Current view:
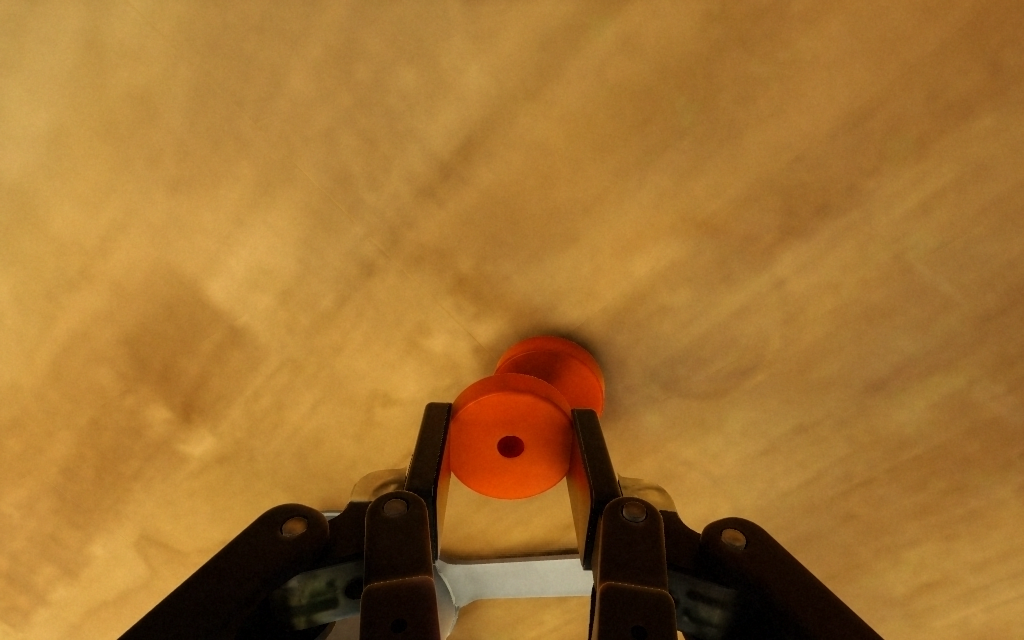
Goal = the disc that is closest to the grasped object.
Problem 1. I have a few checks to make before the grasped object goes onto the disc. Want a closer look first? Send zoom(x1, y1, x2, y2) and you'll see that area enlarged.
zoom(400, 250, 670, 520)
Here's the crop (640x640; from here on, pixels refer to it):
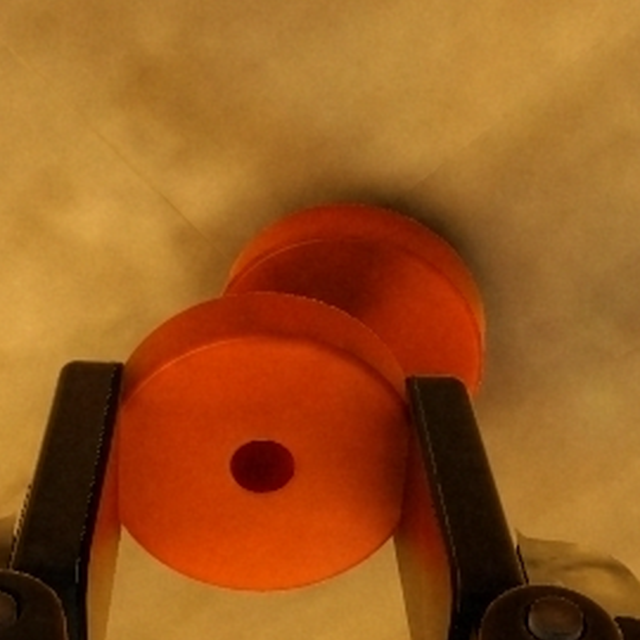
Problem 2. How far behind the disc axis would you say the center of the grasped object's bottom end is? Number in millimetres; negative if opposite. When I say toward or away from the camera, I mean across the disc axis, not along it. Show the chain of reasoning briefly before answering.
Leading end at (261, 418), disc at (344, 357)
Gap along the axis ≈ 18.6 mm
Pushed straight on, it lands at (285, 336)
Its miss has a component of 5.7 px toward the viewer
Scale that way ≈ 6.34 px/mm
Offset = 5.7 / 6.34 = 0.9 mm
Answer: -0.9
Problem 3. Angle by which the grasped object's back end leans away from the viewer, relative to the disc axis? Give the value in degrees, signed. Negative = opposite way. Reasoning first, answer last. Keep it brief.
If it were straight, the grasped object would be seen about 37° from end-on
It's seen about 35° from end-on
Its back end leans 37 - 35 = 2° toward the viewer, so its leading end points away from the viewer
Answer: -2
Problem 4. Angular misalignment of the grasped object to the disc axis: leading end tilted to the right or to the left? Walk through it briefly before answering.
Leading end at (261, 418)
10 mm back along its center line: (262, 470)
If it were straight, that would be at (247, 470)
The difference has a component of 14.8 px to the right
At about 8.82 px/mm, that's 14.8 / 8.82 = 1.7 mm
Its back end leans asin(1.7 / 10) = 10° that way, so its leading end points to the left
Answer: Left
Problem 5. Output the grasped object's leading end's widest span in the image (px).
301
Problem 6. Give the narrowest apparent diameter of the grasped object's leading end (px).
249
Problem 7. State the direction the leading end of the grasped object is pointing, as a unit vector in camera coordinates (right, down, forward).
[-0.01, -0.42, 0.91]
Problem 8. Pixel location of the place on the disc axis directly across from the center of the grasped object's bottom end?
(327, 441)
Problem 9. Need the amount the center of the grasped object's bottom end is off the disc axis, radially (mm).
8.4
